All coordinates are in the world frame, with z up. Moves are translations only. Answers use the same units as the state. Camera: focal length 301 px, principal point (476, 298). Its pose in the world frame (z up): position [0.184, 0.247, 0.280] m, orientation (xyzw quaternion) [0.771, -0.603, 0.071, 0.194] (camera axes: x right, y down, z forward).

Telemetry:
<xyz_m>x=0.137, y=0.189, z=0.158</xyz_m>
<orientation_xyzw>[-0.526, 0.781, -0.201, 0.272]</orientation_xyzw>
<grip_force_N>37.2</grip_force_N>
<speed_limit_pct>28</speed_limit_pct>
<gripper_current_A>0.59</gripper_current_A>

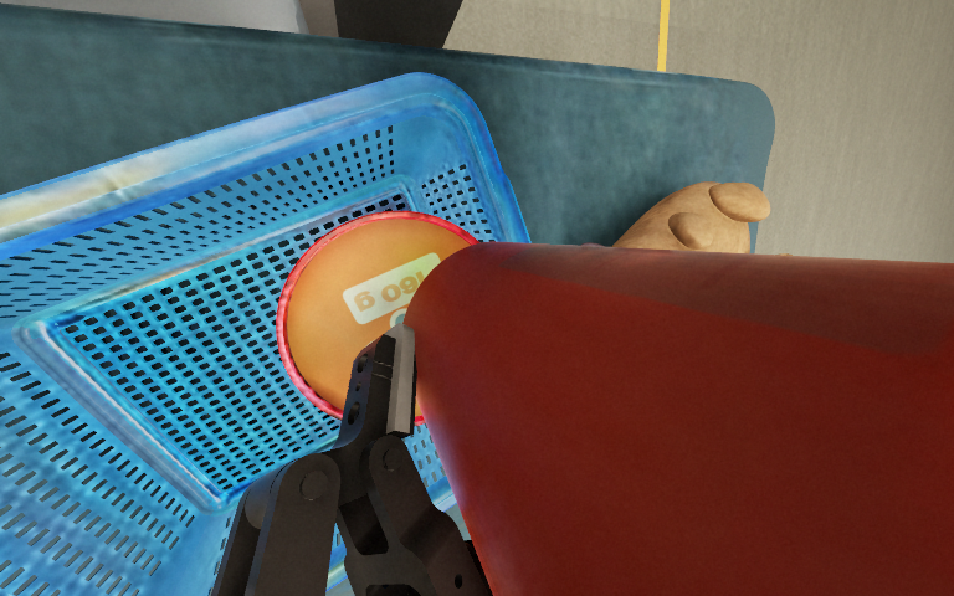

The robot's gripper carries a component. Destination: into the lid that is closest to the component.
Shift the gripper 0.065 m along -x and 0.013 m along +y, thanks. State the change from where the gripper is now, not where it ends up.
x=-0.065, y=0.013, z=0.000

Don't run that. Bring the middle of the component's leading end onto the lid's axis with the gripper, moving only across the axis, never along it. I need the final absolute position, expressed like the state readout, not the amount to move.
x=0.125, y=0.221, z=0.158

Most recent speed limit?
28%
